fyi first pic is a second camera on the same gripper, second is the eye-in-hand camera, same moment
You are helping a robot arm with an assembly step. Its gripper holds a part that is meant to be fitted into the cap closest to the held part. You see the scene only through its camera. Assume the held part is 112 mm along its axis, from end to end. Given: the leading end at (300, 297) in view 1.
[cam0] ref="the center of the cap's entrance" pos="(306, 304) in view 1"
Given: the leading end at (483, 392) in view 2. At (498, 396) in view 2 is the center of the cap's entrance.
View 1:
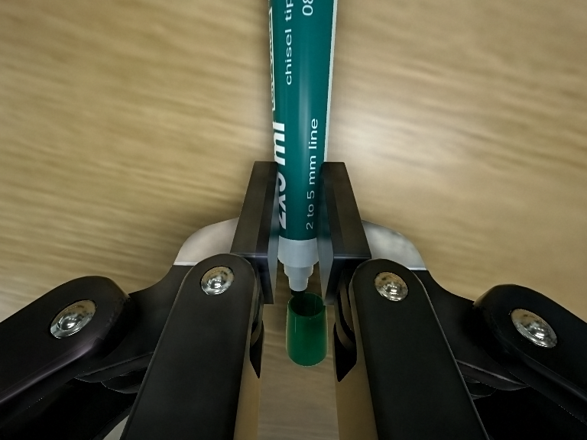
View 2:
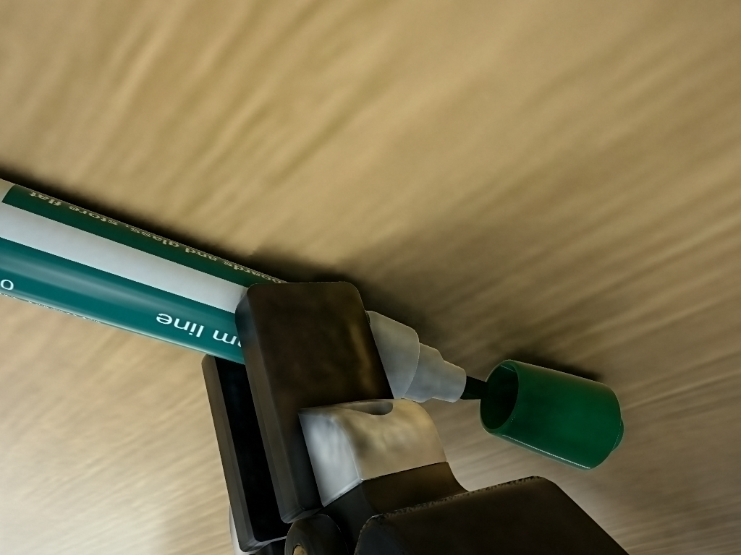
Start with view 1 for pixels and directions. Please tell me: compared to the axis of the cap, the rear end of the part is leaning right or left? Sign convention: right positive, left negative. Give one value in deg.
1
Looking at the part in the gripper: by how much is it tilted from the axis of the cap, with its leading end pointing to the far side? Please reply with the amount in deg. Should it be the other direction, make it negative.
1
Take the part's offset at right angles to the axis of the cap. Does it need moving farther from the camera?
No.
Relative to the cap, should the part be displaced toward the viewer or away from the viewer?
Toward the viewer
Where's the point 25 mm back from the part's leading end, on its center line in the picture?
(301, 243)
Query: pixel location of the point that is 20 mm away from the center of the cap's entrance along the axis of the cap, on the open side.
(306, 261)
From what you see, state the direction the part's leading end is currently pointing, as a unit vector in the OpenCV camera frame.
[-0.01, 0.94, 0.35]
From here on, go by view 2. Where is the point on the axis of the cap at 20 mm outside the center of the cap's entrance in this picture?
(411, 367)
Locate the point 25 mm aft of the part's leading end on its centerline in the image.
(376, 356)
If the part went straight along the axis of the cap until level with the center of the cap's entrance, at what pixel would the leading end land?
(491, 394)
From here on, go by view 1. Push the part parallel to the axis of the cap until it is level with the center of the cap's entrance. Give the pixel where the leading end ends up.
(300, 301)
